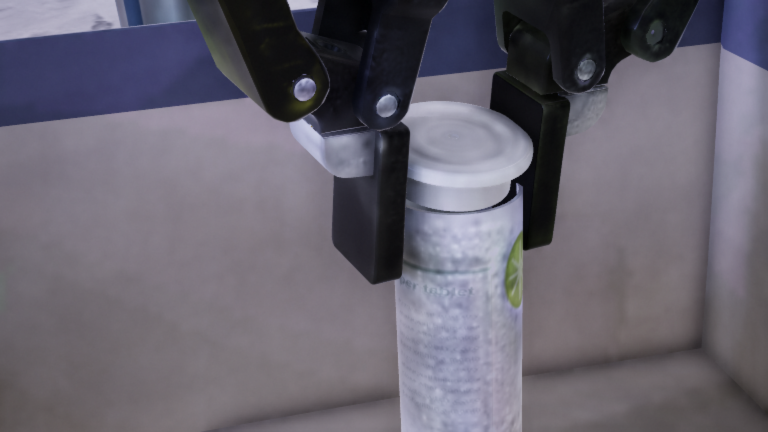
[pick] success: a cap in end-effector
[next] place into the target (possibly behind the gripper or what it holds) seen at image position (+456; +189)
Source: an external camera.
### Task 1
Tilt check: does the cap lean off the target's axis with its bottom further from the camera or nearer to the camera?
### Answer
further
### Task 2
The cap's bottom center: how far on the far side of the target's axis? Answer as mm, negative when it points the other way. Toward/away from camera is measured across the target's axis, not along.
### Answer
-3
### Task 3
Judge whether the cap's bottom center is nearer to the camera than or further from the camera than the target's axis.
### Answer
nearer
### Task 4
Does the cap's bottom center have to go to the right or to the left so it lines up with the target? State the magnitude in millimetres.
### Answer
right, 2 mm
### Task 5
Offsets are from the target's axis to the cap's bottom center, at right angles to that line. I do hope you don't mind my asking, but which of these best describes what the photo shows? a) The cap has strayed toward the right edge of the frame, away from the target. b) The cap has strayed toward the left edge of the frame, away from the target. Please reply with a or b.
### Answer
b
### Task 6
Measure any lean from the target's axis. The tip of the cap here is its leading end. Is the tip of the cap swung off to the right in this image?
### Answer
No.
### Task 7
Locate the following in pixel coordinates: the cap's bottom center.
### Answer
[448, 179]
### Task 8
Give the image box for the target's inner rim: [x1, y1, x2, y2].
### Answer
[395, 166, 518, 213]
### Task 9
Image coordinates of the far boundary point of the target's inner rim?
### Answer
[455, 166]
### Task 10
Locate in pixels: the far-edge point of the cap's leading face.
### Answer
[449, 150]
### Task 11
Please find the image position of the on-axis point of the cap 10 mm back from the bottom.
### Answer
[453, 139]
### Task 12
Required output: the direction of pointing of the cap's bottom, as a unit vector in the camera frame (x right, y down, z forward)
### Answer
[-0.07, 0.85, 0.52]
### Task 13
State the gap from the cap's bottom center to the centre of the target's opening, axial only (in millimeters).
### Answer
3 mm
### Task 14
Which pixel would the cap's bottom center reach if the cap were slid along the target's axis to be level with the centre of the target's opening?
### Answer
[449, 193]
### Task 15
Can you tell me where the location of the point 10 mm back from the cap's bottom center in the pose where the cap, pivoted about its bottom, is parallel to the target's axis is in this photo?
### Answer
[447, 136]
